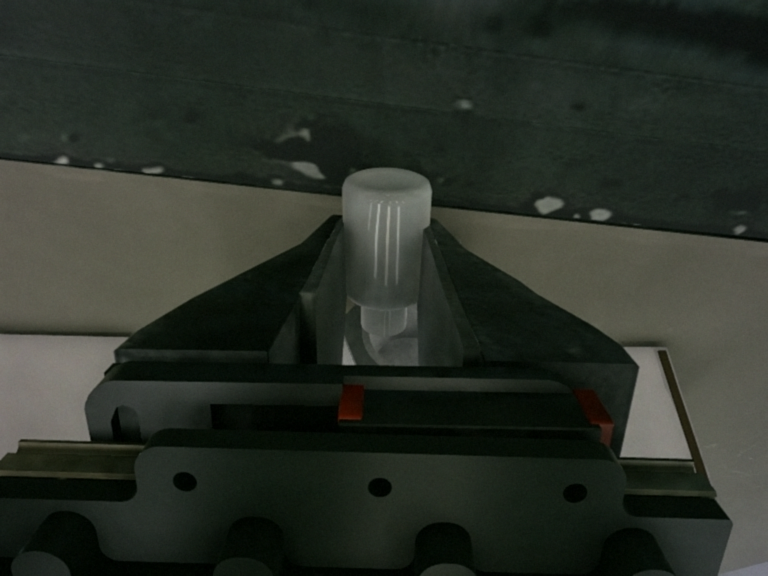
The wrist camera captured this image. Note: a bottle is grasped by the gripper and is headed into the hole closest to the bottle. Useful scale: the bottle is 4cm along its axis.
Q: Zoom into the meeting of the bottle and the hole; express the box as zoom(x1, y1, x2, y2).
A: zoom(240, 150, 530, 440)
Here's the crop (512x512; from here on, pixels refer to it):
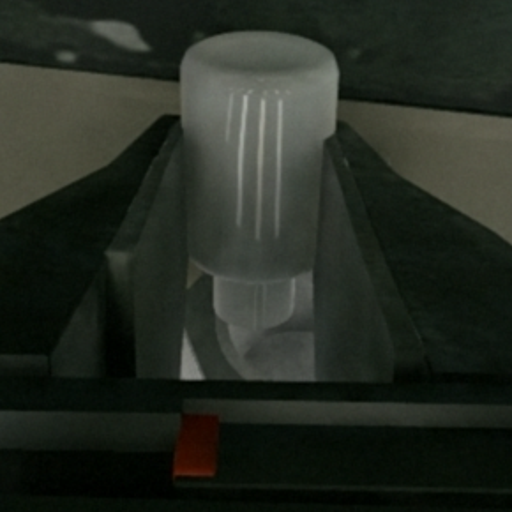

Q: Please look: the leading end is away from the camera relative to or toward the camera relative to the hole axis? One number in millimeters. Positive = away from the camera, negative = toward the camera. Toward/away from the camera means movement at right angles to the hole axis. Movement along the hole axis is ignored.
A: -2.2

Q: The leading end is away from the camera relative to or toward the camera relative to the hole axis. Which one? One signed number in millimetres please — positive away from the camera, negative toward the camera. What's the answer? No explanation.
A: -2.2

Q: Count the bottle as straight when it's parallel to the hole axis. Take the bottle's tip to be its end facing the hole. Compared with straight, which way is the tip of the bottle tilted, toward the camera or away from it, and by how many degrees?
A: Toward the camera, 26°
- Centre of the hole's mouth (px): [305, 320]
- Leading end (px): [253, 306]
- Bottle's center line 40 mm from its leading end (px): [261, 51]
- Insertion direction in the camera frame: [-0.01, 0.57, 0.83]
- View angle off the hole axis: 30°
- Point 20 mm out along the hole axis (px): [312, 249]
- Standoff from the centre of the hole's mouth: 7.0 mm
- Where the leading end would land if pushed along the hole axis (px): [253, 329]
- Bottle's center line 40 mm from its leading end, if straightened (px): [255, 133]
